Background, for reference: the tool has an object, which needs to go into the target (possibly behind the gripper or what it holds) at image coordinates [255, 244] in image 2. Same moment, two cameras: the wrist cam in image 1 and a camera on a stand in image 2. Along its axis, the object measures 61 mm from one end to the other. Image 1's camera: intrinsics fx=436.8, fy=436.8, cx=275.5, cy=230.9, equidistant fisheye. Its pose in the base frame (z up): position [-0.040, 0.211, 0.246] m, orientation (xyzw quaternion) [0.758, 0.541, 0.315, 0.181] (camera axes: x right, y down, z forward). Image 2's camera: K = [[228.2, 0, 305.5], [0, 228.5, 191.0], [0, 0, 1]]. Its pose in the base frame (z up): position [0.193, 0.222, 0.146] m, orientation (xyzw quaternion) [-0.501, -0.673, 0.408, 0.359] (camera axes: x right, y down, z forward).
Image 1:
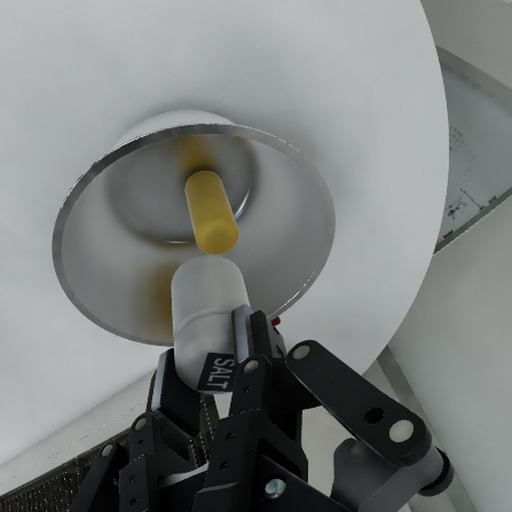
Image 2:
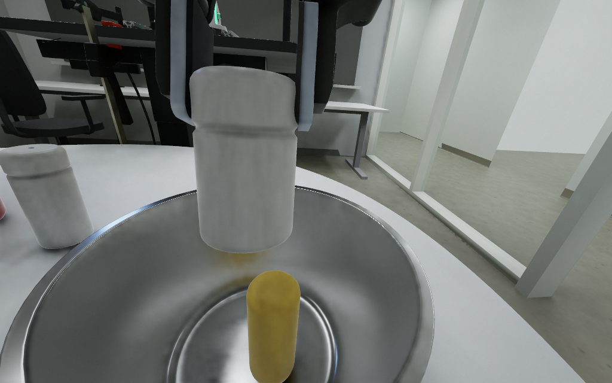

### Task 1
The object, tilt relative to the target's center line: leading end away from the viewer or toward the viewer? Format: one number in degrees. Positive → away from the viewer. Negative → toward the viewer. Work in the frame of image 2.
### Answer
-7.8
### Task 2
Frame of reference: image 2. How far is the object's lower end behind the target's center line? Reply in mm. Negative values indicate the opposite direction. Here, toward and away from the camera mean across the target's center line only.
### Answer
-6.4
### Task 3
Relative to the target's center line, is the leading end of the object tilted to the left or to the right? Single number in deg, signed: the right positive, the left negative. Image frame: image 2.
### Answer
-1.1
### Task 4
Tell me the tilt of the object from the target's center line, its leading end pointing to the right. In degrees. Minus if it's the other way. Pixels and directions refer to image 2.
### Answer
-1.1
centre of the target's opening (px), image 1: (198, 258)
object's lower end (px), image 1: (207, 282)
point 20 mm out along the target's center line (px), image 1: (204, 285)
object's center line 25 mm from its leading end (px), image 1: (211, 315)
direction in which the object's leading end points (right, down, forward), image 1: [-0.21, -0.53, 0.82]
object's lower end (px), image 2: (248, 232)
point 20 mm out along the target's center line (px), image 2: (255, 207)
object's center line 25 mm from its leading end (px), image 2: (247, 174)
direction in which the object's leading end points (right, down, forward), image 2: [-0.06, 0.96, 0.28]
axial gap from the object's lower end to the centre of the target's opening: 11.6 mm
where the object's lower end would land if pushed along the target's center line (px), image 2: (249, 254)
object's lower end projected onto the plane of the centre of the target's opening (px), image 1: (203, 266)
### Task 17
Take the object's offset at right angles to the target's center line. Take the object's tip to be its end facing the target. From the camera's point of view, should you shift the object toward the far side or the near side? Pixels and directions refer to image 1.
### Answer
The near side
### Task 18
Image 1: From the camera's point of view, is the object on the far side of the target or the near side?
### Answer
The far side
